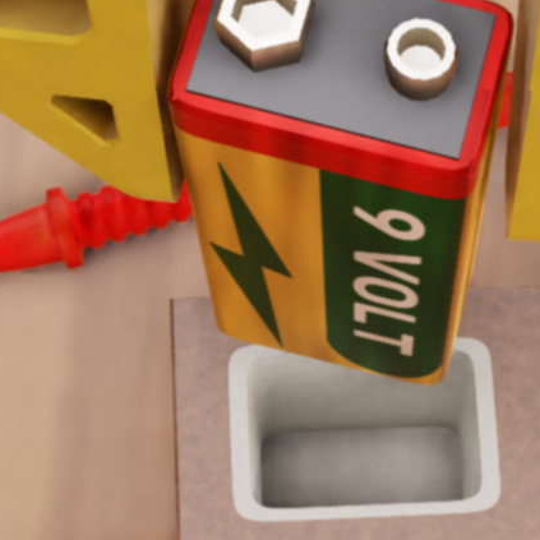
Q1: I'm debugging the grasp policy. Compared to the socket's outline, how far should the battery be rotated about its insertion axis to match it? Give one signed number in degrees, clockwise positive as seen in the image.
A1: -17°
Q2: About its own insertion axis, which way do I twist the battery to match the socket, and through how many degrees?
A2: Counterclockwise, through 17 degrees.
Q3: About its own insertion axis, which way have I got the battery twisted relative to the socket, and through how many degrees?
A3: Clockwise, through 17 degrees.
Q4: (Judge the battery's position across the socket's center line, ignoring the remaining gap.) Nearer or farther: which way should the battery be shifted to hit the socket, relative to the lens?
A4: Nearer
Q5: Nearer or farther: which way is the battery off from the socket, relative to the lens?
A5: Farther
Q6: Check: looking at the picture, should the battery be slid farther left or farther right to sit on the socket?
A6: Farther right
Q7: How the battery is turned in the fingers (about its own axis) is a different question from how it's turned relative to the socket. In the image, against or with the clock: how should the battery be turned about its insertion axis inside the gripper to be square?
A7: against the clock
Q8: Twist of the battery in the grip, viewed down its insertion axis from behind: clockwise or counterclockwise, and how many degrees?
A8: Clockwise 10°
